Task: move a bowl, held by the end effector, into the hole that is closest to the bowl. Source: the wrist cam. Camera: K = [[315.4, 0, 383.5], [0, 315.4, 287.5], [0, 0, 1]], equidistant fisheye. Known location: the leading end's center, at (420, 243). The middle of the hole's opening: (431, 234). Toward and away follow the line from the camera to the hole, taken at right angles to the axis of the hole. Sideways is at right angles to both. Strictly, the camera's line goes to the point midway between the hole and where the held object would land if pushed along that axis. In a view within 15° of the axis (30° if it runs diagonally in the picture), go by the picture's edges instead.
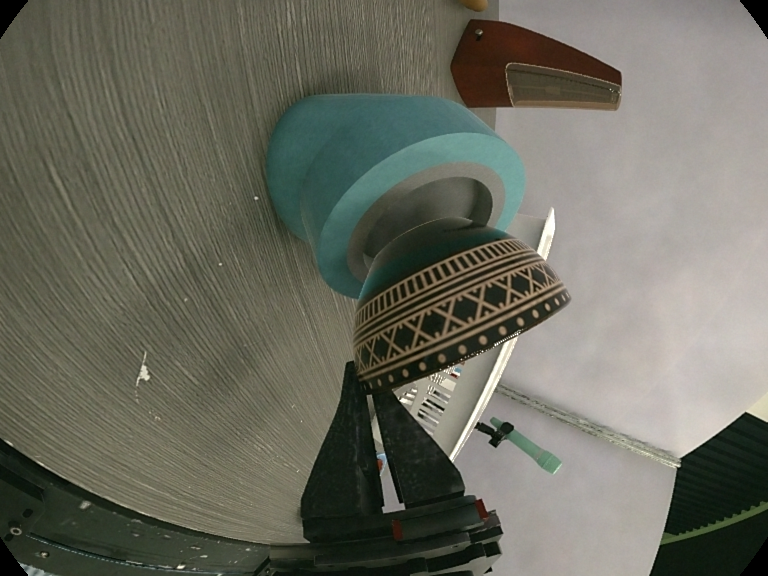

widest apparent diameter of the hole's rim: 144 px
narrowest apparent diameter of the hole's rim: 80 px
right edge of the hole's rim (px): (492, 197)
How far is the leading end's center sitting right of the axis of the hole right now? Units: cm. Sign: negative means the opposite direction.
-0.80
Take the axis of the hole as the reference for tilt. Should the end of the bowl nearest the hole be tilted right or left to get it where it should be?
left
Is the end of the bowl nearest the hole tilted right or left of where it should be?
right
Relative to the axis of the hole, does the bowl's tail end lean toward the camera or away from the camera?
away
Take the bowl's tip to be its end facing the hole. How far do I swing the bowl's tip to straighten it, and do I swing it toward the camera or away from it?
14°, away from the camera
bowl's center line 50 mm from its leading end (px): (460, 330)
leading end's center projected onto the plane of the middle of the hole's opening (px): (413, 232)
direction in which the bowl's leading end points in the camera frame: [-0.38, -0.90, 0.23]
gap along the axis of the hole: 0.82 cm
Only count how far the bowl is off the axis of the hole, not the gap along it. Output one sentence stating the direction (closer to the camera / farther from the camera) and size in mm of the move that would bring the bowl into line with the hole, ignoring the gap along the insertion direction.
Move it 11.2 mm farther from the camera.
